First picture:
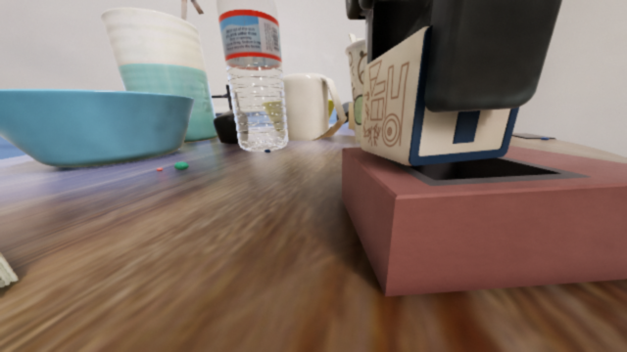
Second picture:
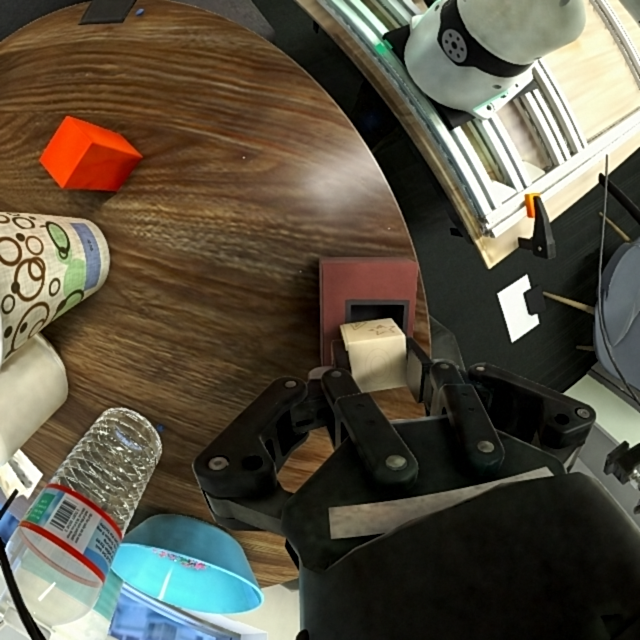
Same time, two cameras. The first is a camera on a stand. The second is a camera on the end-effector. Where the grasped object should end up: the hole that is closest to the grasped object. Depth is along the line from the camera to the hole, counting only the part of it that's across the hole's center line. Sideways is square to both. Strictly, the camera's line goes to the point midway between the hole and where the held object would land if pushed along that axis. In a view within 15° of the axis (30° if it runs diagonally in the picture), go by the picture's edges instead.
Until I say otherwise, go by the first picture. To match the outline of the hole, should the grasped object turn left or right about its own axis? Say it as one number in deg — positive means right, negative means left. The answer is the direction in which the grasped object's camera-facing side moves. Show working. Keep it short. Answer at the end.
Across its leading end, its midline runs from (377, 156) to (457, 149)
Matched to the hole, that would run from (374, 155) to (463, 150)
So it's rolled about 8° right
Answer: -8

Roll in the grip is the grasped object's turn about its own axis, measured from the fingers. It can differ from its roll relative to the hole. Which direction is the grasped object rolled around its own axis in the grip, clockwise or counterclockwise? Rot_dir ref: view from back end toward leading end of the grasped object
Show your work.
Across its leading end, its midline runs from (377, 156) to (457, 149)
Square in the fingers, that would run from (374, 155) to (462, 150)
So it's rolled about 7° counterclockwise
Answer: Counterclockwise

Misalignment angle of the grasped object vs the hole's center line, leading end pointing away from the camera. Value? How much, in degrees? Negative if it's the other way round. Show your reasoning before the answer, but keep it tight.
If it were straight, the grasped object would be seen about 79° from end-on
It's seen about 80° from end-on
Its back end leans 80 - 79 = 1° away from the camera, so its leading end points toward the camera
Answer: -1
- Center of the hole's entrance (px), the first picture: (451, 160)
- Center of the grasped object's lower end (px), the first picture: (419, 152)
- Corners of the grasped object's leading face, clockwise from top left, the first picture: (357, 149), (425, 144), (508, 157), (408, 167)
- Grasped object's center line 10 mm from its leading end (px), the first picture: (422, 122)
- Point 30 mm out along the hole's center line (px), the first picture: (472, 50)
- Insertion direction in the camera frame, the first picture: [0.04, 0.95, 0.31]
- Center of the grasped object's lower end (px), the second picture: (368, 344)
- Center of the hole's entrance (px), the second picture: (376, 330)
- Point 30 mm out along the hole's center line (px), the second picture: (390, 351)
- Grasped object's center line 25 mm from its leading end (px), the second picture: (376, 363)
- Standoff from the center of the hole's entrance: 1.9 mm
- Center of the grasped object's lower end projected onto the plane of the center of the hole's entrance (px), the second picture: (368, 342)
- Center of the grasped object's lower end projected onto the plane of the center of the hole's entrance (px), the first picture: (418, 158)

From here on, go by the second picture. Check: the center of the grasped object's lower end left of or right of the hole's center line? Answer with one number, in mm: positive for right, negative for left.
-8.2

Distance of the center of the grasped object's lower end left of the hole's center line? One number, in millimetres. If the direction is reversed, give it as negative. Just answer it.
8.2
